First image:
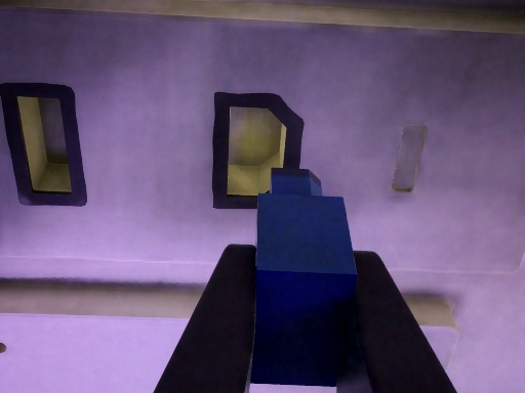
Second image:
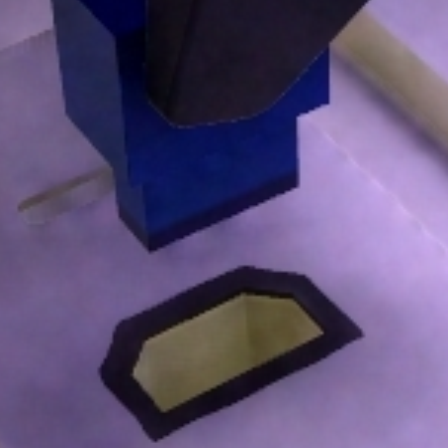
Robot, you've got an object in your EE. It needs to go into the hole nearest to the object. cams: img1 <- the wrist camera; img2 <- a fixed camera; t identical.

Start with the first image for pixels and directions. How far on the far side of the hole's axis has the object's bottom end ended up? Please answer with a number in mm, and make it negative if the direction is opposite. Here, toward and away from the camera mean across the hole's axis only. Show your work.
The first image: leading end at (292, 210), hole at (256, 155)
The second image: leading end at (204, 195), hole at (220, 340)
Let g be the gap along the axis, d the offset away from the first image's camera, and s the offset to the right in the first image
s ≈ 5.5 mm
In the first image it looks 9.2 mm out along the axis: 0.5 g + 0.87 d - 0.04 s = 9.2
In the second image it looks -0.1 mm across the axis (right is positive): 0.84 d - 0.55 s = -0.1
Solving: g = 12.8 mm, d = 3.5 mm
=> +3.5

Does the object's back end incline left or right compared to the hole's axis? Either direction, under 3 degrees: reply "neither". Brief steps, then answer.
Leading end at (292, 210)
20 mm back along its center line: (297, 296)
If it were straight, that would be at (300, 294)
The difference has a component of 3.5 px left
At about 7.32 px/mm, that's 3.5 / 7.32 = 0.5 mm
Its back end leans asin(0.5 / 20) = 1° that way, so its leading end points right
=> neither

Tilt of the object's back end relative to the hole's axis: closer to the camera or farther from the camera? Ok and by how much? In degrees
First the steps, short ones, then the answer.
If it were straight, the object would be seen about 35° from end-on
It's seen about 36° from end-on
Its back end leans 36 - 35 = 1° farther from the camera, so its leading end points closer to the camera
=> 1 degree farther

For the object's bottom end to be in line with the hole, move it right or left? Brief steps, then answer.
Leading end at (292, 210), hole at (256, 155)
Gap along the axis ≈ 12.8 mm
Pushed straight in, it lands at (288, 170)
Its miss has a component of 30.9 px right
Scale that way ≈ 5.59 px/mm
Offset = 30.9 / 5.59 = 5.5 mm
=> Left
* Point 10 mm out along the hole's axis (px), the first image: (257, 185)
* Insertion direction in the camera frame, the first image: [-0.02, -0.55, 0.83]
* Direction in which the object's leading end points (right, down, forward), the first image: [0.01, -0.57, 0.82]
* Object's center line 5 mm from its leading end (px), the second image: (201, 154)
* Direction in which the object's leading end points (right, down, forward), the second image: [0.02, 0.70, 0.72]
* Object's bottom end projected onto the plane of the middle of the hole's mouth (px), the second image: (214, 293)
